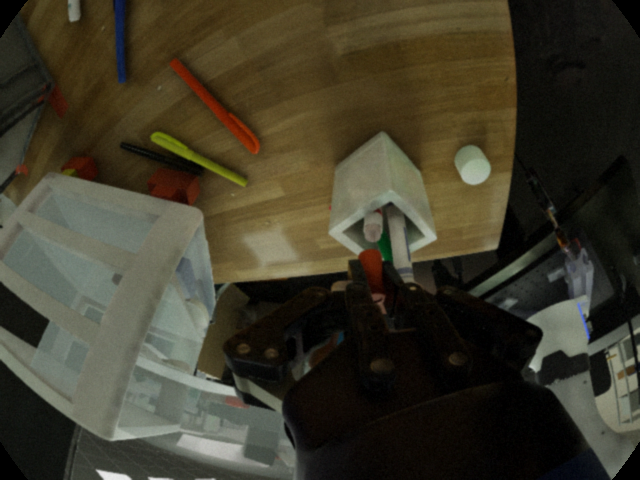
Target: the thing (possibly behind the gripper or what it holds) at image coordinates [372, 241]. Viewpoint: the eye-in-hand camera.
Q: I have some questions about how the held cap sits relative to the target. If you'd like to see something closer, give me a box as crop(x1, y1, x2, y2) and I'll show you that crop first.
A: crop(320, 200, 420, 300)
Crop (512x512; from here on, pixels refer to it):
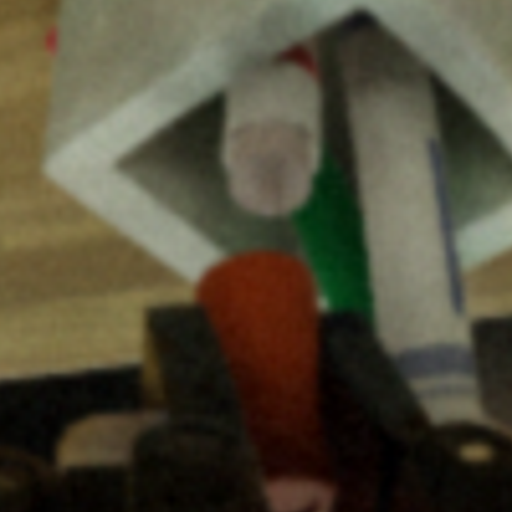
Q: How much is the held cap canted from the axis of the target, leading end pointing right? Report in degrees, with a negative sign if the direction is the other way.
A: -6.1
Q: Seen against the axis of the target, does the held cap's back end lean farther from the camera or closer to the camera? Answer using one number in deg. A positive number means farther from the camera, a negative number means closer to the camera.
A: -1.6
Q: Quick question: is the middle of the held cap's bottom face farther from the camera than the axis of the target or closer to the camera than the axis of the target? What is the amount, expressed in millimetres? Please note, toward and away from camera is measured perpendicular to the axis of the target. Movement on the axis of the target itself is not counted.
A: 2.5 mm closer
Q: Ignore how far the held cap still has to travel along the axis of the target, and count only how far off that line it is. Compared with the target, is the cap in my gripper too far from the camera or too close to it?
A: It's too close to the camera.
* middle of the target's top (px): [270, 210]
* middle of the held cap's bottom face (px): [254, 289]
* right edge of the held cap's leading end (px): [314, 283]
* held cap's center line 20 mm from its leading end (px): [271, 417]
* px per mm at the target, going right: 7.2
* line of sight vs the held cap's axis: 51.4°
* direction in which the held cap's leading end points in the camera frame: [0.02, -0.73, 0.68]
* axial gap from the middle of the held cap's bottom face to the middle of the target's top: 15.6 mm
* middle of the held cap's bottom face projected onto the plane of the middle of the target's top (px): [253, 199]
